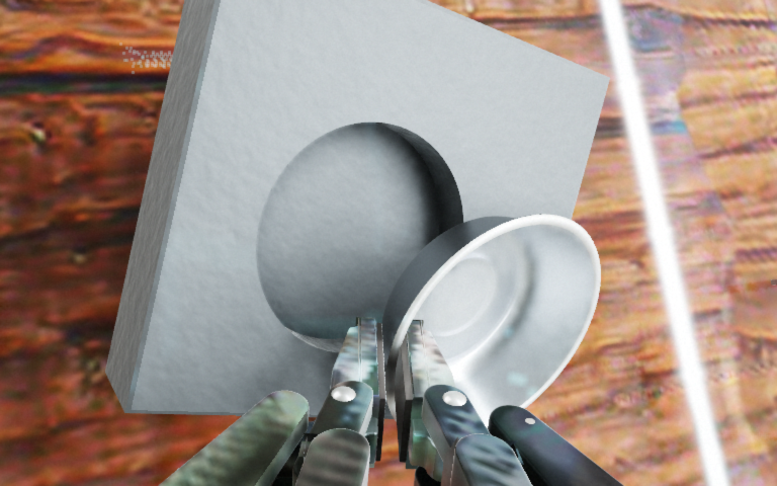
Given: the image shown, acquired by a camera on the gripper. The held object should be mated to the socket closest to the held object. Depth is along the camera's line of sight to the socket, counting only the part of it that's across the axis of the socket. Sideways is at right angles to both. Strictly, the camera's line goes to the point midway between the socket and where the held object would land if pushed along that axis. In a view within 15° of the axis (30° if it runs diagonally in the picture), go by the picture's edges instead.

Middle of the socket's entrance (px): [368, 241]
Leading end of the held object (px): [457, 297]
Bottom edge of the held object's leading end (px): [408, 369]
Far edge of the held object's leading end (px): [508, 317]
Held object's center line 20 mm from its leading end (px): [498, 333]
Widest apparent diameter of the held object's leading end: 179 px
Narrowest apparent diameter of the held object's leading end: 114 px
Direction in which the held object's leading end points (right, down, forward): [-0.51, -0.46, 0.72]
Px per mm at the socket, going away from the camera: 2.9
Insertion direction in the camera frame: [-0.51, -0.21, 0.84]
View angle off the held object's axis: 50.6°
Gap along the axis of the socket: 7.6 mm
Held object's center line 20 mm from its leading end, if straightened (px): [498, 317]
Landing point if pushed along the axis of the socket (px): [443, 290]

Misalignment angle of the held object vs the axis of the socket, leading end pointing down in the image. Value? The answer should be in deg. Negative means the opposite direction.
-12.8

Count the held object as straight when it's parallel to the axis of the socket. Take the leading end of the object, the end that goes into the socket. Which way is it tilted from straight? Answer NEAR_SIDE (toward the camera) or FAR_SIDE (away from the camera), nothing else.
NEAR_SIDE

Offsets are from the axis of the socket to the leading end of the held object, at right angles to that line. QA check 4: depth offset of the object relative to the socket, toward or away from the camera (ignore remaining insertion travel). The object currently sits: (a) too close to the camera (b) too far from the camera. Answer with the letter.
b

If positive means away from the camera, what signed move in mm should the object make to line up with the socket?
-32.9 mm
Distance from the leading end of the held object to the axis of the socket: 33.2 mm
